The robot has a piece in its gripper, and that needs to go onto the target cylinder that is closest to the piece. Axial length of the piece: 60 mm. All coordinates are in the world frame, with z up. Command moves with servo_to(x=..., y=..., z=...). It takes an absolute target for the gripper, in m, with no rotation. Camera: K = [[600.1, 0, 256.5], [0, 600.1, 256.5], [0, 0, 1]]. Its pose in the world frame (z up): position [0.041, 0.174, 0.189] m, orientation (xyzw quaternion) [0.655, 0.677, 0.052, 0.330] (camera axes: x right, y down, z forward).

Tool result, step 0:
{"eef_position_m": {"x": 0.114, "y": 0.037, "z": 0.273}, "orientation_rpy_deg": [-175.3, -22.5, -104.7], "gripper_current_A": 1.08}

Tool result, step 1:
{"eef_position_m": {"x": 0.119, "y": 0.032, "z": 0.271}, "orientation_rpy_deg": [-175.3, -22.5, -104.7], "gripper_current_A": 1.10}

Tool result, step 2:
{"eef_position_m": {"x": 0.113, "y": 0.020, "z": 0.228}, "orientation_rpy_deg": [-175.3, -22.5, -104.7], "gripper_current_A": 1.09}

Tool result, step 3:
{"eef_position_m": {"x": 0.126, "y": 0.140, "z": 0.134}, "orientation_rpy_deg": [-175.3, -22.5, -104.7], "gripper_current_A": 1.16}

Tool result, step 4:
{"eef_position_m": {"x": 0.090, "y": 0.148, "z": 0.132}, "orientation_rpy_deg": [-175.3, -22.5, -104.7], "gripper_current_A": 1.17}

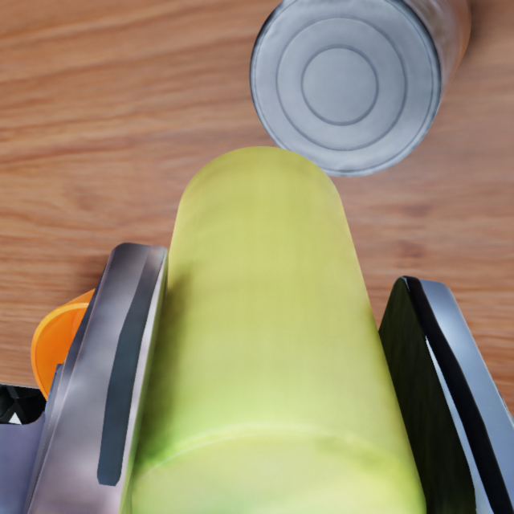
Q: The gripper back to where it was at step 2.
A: servo_to(x=0.113, y=0.020, z=0.228)
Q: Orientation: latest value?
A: [-175.3, -22.5, -104.7]
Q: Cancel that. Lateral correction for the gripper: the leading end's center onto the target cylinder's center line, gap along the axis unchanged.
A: servo_to(x=0.077, y=0.151, z=0.132)
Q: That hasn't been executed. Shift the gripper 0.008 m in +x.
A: servo_to(x=0.098, y=0.148, z=0.132)
